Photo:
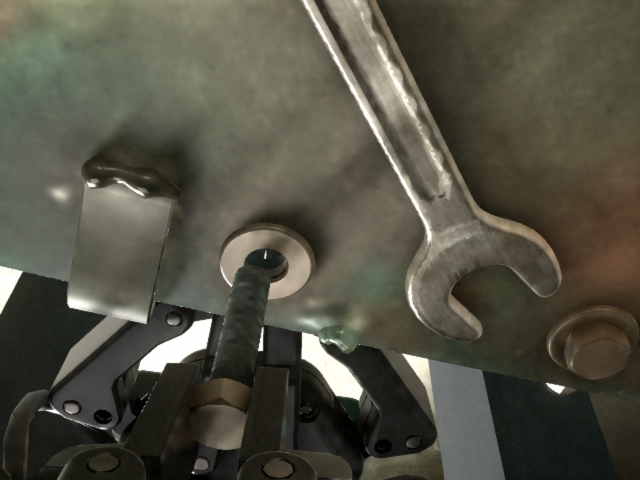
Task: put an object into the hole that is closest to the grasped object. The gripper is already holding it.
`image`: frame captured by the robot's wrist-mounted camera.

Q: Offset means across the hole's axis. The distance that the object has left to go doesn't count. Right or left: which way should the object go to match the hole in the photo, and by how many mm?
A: Right, 2.9 mm
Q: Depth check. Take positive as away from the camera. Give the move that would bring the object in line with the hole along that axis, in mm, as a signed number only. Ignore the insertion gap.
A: -2.7
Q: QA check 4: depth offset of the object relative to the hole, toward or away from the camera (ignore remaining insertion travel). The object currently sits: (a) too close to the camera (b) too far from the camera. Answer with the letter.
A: b
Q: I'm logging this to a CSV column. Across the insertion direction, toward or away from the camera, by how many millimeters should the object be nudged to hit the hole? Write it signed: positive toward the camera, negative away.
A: 2.7
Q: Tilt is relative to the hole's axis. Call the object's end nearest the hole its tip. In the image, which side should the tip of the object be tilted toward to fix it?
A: Left
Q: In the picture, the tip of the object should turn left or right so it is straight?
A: left
